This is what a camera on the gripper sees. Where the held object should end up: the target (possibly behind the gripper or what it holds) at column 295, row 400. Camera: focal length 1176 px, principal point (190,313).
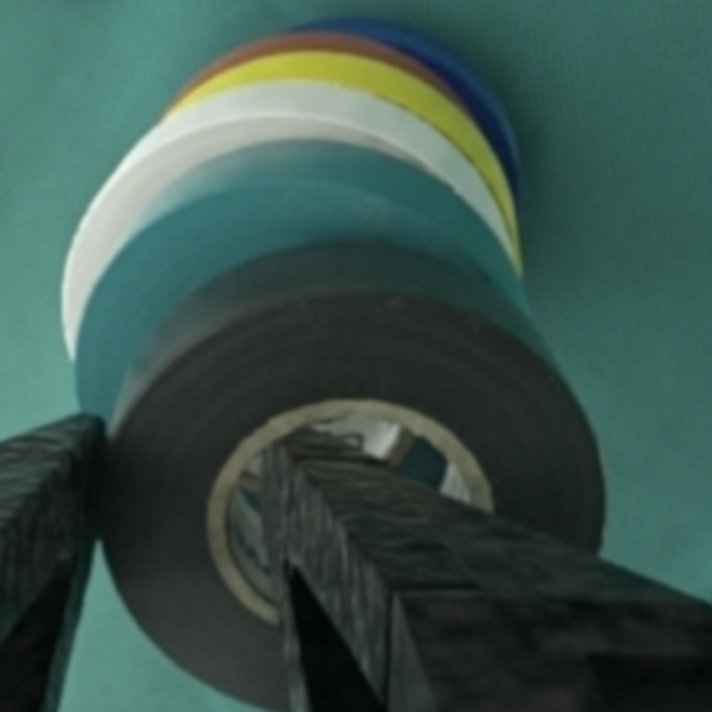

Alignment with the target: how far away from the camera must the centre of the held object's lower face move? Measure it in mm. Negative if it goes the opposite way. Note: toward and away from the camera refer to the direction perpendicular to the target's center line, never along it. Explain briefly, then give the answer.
Leading end at (340,454), target at (295,400)
Gap along the axis ≈ 7.3 mm
Pushed straight on, it lands at (344,428)
Its miss has a component of 18.3 px further from the camera
Scale that way ≈ 5.63 px/mm
Offset = 18.3 / 5.63 = 3.3 mm
Answer: -3.3
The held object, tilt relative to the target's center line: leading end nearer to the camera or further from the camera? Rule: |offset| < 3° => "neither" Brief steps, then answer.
Leading end at (340,454)
10 mm back along its center line: (344,490)
If it were straight, that would be at (334,494)
The difference has a component of 4.9 px nearer to the camera
At about 5.94 px/mm, that's 4.9 / 5.94 = 0.8 mm
Its rear end leans asin(0.8 / 10) = 5° that way, so its leading end points further from the camera
Answer: Further
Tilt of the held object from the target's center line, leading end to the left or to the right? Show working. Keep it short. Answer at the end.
Leading end at (340,454)
10 mm back along its center line: (344,490)
If it were straight, that would be at (334,494)
The difference has a component of 9.7 px to the right
At about 7.29 px/mm, that's 9.7 / 7.29 = 1.3 mm
Its rear end leans asin(1.3 / 10) = 7° that way, so its leading end points to the left
Answer: Left
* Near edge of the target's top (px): (334,181)
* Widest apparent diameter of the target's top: 470 px
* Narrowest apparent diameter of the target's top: 402 px
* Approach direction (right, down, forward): [0.19, -0.44, 0.88]
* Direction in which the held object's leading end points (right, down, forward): [0.05, -0.39, 0.92]
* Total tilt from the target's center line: 9°
